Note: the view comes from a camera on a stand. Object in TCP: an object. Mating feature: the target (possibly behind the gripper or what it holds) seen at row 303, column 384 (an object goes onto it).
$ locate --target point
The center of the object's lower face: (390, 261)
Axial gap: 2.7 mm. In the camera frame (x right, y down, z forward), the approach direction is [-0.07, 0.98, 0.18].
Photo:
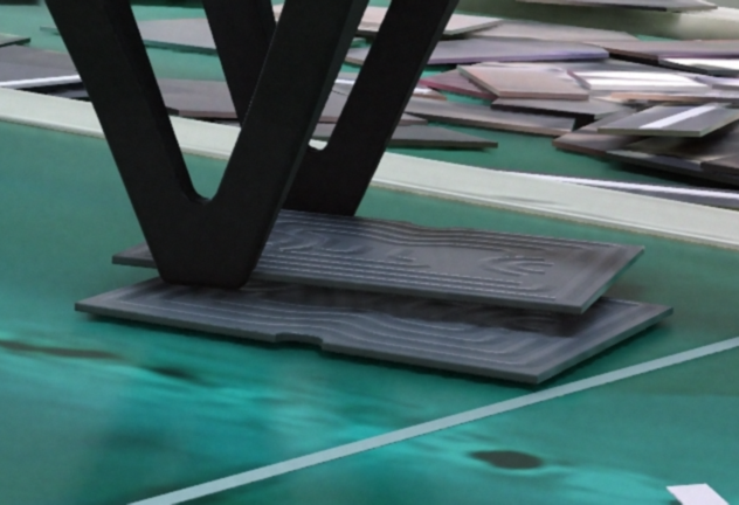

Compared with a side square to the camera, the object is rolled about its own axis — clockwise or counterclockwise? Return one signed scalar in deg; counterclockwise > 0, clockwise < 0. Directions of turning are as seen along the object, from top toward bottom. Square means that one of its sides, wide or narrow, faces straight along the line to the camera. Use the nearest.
-13
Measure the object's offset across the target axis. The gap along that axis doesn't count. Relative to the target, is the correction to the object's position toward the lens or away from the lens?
Toward the lens
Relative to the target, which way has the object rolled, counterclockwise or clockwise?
Counterclockwise
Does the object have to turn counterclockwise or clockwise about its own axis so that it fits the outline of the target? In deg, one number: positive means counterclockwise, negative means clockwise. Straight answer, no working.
-9
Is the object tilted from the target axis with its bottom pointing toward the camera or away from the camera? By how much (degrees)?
Toward, 1 degree
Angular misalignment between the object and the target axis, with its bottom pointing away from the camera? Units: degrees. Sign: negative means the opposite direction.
-1
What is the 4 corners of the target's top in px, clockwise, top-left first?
(71, 300), (255, 243), (676, 305), (539, 374)
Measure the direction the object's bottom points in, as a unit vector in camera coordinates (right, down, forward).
[-0.07, 0.98, 0.16]
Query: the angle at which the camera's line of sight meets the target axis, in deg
79 degrees
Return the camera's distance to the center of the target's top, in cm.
50.2 cm
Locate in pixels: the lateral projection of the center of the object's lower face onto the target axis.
(385, 287)
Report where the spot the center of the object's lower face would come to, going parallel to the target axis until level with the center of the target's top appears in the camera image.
(389, 276)
